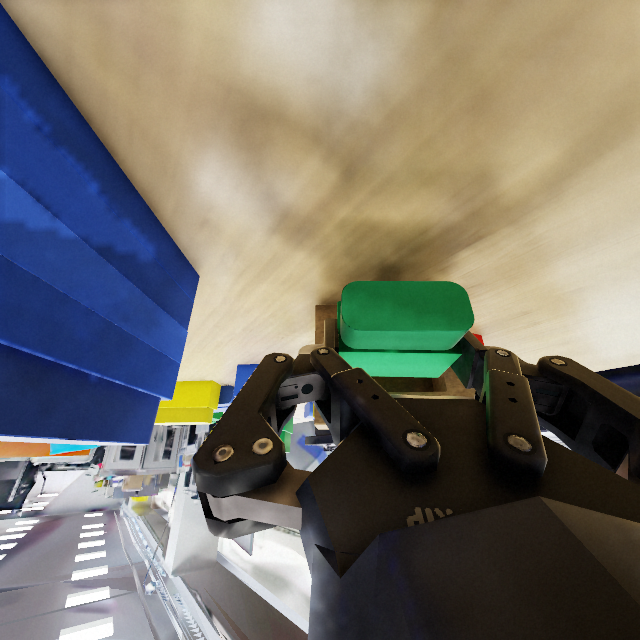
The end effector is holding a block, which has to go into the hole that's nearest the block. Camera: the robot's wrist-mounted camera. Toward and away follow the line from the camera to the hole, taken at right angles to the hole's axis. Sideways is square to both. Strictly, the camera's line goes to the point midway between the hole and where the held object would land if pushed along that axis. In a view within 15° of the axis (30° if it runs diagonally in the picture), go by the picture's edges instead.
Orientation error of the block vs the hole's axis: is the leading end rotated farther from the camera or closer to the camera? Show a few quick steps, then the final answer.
Leading end at (385, 353)
50 mm back along its center line: (401, 313)
If it were straight, that would be at (400, 319)
The difference has a component of 5.6 px farther from the camera
At about 1.79 px/mm, that's 5.6 / 1.79 = 3.1 mm
Its rear end leans asin(3.1 / 50) = 4° that way, so its leading end points closer to the camera
So: Closer

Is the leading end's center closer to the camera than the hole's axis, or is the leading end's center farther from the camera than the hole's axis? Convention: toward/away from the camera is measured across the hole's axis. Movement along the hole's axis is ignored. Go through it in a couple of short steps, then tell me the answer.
Leading end at (385, 353), hole at (391, 366)
Gap along the axis ≈ 6.0 mm
Pushed straight in, it lands at (383, 356)
Its miss has a component of 5.8 px farther from the camera
Scale that way ≈ 1.41 px/mm
Offset = 5.8 / 1.41 = 4.1 mm
So: Farther
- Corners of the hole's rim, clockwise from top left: (341, 344), (437, 342), (447, 391), (342, 392)
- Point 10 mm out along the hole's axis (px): (394, 362)
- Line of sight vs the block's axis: 25 degrees
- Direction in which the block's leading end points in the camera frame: [0.04, 0.50, 0.87]
